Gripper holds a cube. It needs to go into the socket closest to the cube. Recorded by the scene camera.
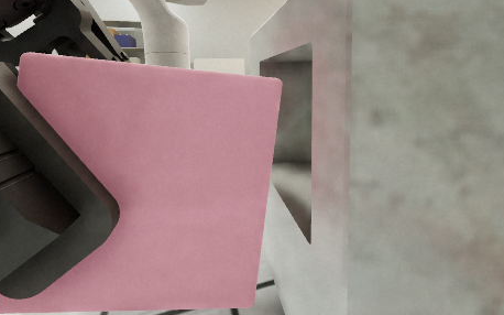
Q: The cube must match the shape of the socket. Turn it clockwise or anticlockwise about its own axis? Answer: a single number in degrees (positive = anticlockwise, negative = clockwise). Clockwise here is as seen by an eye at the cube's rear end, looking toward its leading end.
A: -2
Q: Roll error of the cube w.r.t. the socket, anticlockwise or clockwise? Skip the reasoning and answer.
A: Anticlockwise
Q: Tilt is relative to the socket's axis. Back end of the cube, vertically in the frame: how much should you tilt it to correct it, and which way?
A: 9°, down
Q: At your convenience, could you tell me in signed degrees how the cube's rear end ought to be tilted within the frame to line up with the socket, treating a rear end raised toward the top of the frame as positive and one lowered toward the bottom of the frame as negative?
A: -9°
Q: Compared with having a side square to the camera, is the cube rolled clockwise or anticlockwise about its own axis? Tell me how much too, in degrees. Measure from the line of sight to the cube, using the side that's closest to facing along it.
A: 18° clockwise
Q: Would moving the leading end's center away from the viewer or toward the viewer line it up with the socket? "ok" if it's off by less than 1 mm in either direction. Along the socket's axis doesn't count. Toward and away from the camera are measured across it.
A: Away
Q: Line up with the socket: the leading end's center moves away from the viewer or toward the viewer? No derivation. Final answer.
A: Away
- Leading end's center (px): (249, 157)
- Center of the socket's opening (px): (277, 125)
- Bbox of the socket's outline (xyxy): [259, 41, 312, 247]
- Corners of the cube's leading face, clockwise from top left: (247, 84), (285, 78), (255, 313), (233, 193)
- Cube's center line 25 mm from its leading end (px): (172, 151)
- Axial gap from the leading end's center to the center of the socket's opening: 12.3 mm
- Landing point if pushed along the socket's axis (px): (285, 154)
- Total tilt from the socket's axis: 9°
